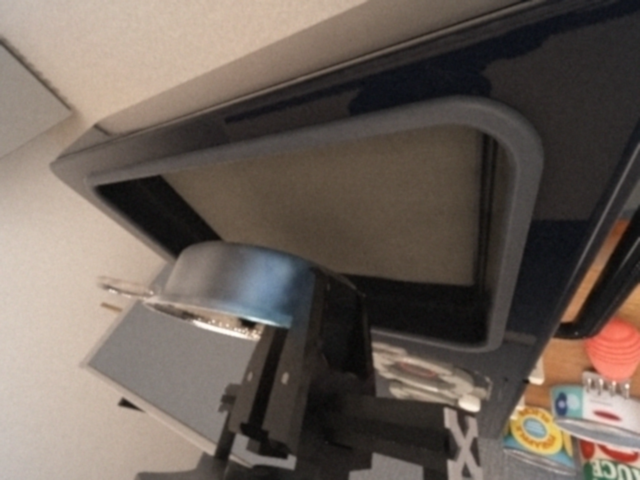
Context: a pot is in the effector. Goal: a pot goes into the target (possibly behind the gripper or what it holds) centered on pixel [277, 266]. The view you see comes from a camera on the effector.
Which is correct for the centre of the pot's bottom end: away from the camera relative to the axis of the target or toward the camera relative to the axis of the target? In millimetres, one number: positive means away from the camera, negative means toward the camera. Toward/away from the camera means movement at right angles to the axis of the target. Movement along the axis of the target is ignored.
-8
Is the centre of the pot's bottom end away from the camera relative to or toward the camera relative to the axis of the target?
Toward
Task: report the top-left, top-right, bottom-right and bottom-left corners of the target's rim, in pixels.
(83, 186), (524, 111), (487, 353), (225, 299)
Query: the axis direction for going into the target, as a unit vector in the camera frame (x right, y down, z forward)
[0.34, -0.77, 0.54]
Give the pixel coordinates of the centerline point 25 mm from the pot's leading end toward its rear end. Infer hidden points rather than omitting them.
(260, 325)
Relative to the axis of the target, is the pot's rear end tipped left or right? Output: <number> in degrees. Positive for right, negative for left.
+11
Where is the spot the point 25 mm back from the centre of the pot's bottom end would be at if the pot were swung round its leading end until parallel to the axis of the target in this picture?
(251, 322)
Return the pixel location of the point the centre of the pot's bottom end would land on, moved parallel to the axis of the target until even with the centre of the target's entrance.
(282, 262)
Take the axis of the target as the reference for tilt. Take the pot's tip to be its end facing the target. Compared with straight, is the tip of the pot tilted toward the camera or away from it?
The tip is tilted 5° toward the camera.
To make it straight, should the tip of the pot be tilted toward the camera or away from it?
The tip should be tilted 5° away from the camera.
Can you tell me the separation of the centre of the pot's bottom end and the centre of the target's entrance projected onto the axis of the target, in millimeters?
10 mm
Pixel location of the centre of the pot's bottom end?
(273, 278)
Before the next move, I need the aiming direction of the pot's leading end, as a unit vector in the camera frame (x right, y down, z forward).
[0.19, -0.88, 0.44]
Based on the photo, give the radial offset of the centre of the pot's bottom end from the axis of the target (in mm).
8 mm
